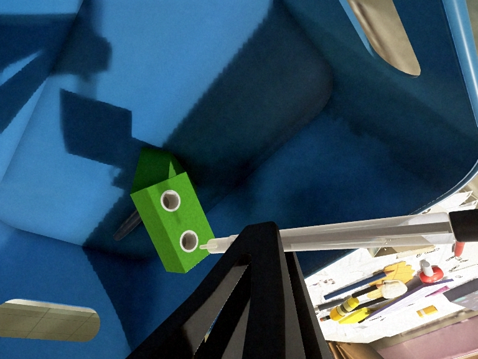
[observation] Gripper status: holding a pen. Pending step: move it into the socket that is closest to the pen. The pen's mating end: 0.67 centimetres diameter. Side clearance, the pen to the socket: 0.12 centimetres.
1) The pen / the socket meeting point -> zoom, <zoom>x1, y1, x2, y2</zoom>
<zoom>150, 200, 250, 300</zoom>
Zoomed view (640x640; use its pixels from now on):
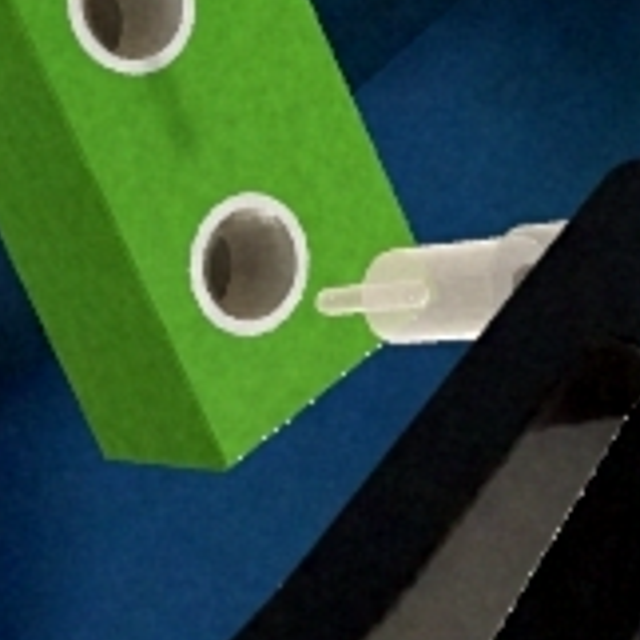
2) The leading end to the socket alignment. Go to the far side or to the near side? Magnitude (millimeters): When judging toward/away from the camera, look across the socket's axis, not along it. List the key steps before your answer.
Leading end at (320, 301), socket at (251, 263)
Gap along the axis ≈ 7.6 mm
Pushed straight in, it lands at (266, 303)
Its miss has a component of 15.6 px to the far side
Scale that way ≈ 10.3 px/mm
Offset = 15.6 / 10.3 = 1.5 mm
Final answer: 1.5 mm to the near side
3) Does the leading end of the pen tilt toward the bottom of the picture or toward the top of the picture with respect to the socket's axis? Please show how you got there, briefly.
Leading end at (320, 301)
10 mm back along its center line: (406, 295)
If it were straight, that would be at (398, 299)
The difference has a component of 3.9 px toward the top of the picture
At about 13.85 px/mm, that's 3.9 / 13.85 = 0.3 mm
Its back end leans asin(0.3 / 10) = 2° that way, so its leading end points toward the bottom of the picture
Final answer: down
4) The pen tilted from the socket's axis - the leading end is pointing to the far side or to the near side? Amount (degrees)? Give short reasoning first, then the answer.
If it were straight, the pen would be seen about 35° from end-on
It's seen about 40° from end-on
Its back end leans 40 - 35 = 5° to the far side, so its leading end points to the near side
Final answer: 5° to the near side
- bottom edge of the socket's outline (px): (250, 321)
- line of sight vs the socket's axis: 33°
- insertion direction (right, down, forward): [-0.70, 0.21, 0.68]
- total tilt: 5°
